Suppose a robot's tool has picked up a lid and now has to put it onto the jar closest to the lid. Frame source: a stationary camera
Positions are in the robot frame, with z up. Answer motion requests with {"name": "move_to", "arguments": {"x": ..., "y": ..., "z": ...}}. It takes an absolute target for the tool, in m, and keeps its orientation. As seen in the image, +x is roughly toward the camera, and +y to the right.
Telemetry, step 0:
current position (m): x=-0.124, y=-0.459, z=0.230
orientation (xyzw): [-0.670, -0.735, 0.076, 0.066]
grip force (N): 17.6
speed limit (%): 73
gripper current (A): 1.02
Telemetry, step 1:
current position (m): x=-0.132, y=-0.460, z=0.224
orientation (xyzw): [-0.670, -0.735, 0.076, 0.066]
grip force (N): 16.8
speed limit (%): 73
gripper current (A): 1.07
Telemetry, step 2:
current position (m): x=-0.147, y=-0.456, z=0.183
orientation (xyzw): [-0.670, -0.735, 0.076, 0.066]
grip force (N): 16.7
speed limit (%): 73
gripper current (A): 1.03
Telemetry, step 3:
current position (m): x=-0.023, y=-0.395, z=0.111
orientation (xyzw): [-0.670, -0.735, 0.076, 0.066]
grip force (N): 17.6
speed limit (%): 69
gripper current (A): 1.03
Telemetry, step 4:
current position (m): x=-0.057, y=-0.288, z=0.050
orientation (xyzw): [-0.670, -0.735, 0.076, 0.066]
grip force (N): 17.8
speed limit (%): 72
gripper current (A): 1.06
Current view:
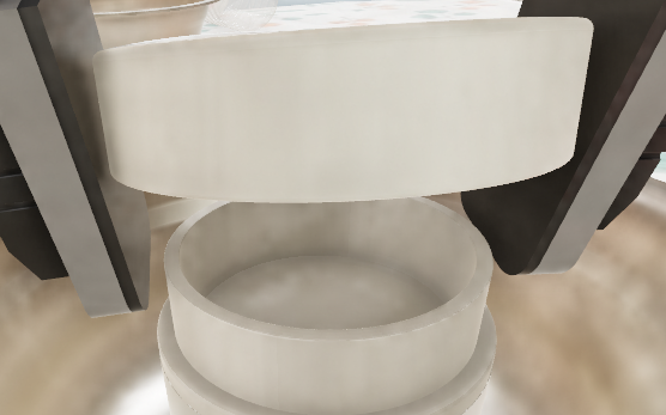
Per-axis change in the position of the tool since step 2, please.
x=0.090, y=0.168, z=-0.133
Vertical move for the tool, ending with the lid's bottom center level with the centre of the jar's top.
{"name": "move_to", "arguments": {"x": -0.057, "y": -0.288, "z": 0.037}}
